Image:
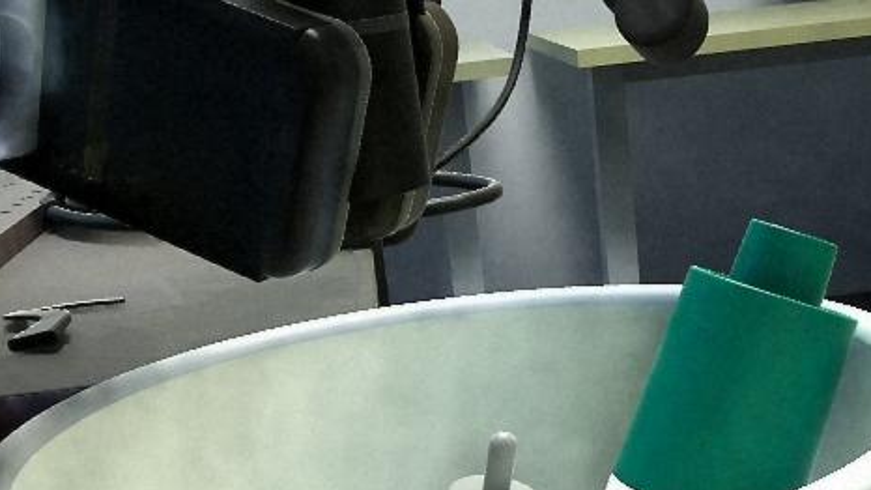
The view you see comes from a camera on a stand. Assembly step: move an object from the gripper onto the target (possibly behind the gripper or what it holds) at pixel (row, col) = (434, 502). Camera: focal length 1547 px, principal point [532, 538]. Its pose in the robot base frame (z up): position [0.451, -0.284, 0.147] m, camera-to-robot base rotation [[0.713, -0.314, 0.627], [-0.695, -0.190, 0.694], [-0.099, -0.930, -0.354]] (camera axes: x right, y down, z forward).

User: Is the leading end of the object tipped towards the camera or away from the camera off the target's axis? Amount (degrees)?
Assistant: away, 1°

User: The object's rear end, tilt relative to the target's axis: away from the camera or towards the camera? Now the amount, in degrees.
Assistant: towards, 1°

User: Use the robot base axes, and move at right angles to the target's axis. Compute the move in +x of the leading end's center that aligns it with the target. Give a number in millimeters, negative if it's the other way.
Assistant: 8

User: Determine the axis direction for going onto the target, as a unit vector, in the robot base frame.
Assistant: [0.00, 0.00, -1.00]

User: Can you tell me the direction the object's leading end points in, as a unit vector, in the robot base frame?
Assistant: [0.02, 0.00, -1.00]

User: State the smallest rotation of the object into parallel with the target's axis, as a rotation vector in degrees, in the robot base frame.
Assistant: [0, 1, 0]

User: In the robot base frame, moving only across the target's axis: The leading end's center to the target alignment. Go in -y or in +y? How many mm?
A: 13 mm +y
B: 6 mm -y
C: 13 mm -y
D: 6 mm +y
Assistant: B

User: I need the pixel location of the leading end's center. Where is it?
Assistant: [361, 190]

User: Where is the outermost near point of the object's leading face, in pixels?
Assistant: [360, 201]

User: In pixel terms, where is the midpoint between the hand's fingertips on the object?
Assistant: [380, 150]

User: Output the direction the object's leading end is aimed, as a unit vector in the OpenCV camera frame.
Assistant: [0.11, 0.92, 0.37]

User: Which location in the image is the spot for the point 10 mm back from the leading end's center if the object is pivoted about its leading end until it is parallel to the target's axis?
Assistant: [345, 71]

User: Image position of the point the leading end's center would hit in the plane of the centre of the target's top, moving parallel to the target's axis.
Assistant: [396, 448]

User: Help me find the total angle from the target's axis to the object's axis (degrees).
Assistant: 1°
